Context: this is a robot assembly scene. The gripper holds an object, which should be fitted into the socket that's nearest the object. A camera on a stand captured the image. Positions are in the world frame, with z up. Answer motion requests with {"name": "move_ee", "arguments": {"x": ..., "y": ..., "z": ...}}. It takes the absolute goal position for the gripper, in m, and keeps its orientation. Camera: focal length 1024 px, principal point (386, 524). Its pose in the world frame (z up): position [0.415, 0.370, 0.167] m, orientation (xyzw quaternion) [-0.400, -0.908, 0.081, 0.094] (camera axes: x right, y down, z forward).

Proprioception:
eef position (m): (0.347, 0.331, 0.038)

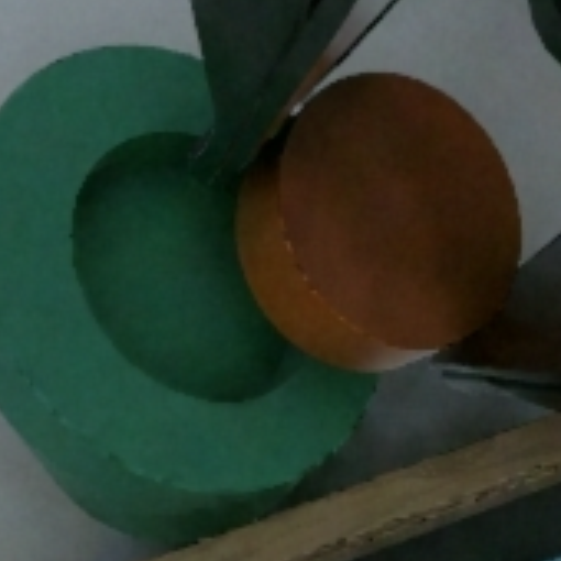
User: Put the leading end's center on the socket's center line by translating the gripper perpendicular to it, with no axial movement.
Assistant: {"name": "move_ee", "arguments": {"x": 0.362, "y": 0.323, "z": 0.047}}
